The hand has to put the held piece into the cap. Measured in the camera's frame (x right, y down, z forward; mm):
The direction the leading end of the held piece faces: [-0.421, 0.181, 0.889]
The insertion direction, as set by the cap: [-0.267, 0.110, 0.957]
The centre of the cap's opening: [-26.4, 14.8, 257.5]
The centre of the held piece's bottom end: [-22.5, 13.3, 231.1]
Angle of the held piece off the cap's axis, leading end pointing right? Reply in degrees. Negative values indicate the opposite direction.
-9

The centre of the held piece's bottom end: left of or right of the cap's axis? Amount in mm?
left, 3.2 mm

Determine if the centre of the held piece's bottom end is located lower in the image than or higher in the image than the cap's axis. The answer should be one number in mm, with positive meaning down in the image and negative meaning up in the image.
1.6

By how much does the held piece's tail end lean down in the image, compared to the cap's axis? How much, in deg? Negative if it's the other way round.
-4
